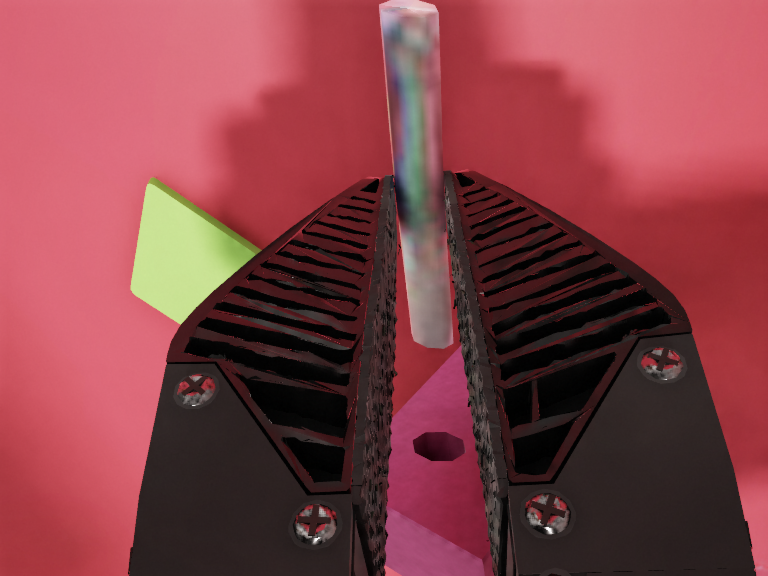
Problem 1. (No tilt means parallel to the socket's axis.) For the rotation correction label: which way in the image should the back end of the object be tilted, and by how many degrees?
Left, 3°
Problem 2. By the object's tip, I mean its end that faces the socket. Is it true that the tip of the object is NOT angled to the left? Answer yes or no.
no
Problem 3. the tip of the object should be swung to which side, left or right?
right
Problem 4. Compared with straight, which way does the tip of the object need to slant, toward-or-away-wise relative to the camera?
Toward the camera
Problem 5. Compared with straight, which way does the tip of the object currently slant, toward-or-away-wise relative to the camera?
Away from the camera
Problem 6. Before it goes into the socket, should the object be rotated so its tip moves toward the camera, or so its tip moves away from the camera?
It should be rotated so its tip moves toward the camera.
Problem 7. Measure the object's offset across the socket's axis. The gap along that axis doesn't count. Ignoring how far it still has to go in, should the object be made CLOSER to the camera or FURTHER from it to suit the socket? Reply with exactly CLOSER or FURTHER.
CLOSER
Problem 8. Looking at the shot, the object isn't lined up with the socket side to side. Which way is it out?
Right
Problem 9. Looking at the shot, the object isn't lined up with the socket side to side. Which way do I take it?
Left
